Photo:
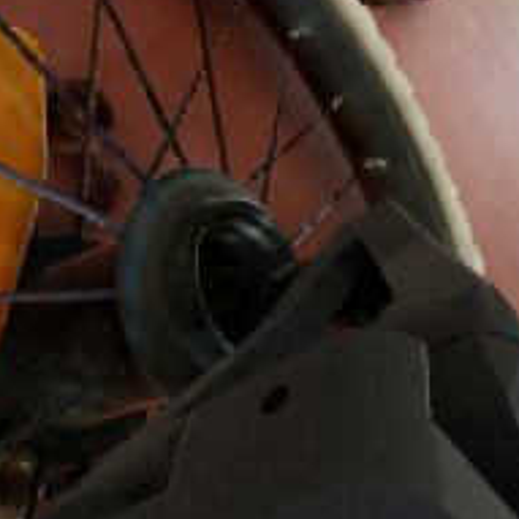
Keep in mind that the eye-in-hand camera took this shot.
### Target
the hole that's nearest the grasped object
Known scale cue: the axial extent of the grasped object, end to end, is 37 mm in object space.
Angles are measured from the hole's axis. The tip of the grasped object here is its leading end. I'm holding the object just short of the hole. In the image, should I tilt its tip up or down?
Down
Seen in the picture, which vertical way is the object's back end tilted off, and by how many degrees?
Down, 3°
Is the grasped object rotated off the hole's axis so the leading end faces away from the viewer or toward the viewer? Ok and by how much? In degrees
9 degrees away
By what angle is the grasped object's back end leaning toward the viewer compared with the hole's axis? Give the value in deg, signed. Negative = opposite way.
9
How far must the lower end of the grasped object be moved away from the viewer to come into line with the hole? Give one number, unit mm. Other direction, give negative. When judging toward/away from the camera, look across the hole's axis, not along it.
-4
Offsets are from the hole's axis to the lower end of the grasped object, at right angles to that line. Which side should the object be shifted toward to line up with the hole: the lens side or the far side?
the lens side
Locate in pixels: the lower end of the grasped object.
(292, 319)
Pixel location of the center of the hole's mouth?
(254, 277)
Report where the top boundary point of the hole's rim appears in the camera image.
(233, 204)
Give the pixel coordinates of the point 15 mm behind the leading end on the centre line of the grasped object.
(341, 306)
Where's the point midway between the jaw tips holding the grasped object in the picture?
(398, 255)
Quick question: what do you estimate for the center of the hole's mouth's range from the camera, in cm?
17.0 cm
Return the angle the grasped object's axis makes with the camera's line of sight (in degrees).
45
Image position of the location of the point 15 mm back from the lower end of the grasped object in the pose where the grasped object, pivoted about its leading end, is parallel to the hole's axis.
(347, 301)
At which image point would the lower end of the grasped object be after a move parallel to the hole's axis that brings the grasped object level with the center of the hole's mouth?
(279, 323)
